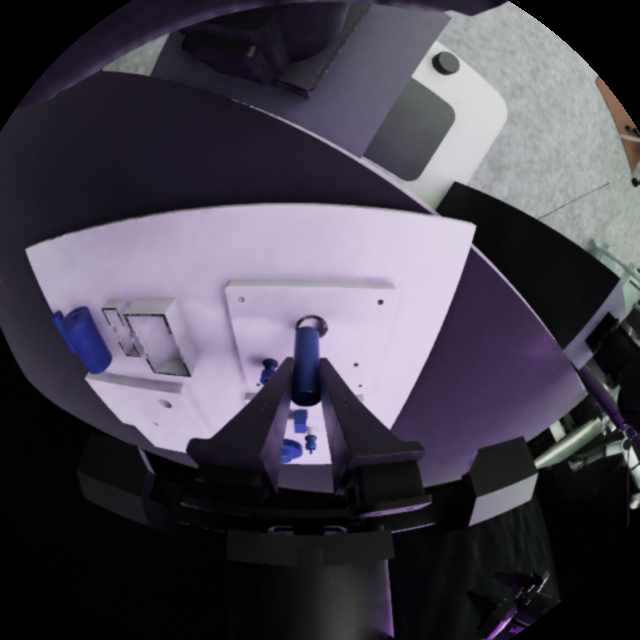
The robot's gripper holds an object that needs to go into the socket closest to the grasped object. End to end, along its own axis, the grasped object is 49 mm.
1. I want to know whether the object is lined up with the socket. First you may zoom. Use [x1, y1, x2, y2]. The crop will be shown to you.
[240, 280, 390, 430]
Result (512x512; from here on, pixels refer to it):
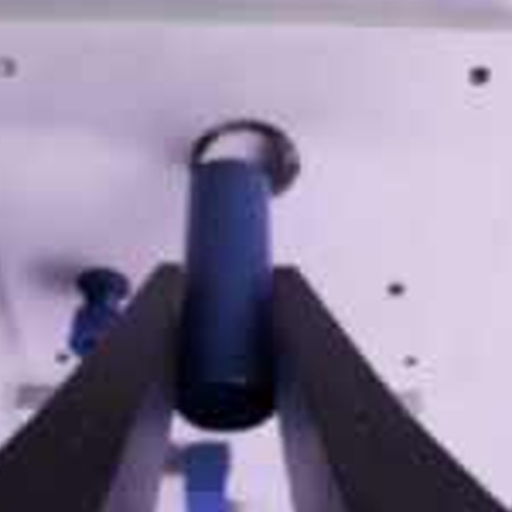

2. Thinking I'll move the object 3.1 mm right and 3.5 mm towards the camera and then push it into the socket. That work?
No. That move goes the wrong way. Shift the object 3.1 mm right and 3.5 mm away from the camera. Then slide it straight in.

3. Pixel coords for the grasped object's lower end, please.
(228, 186)

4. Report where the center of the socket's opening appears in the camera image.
(244, 164)

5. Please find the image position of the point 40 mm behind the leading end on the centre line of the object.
(225, 360)

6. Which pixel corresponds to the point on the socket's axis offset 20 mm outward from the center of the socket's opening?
(244, 235)

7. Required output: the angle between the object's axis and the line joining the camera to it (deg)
43 degrees

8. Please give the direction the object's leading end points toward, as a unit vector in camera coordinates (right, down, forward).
[-0.03, -0.64, 0.77]

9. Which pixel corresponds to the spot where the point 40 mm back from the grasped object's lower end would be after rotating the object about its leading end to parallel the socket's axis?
(226, 358)
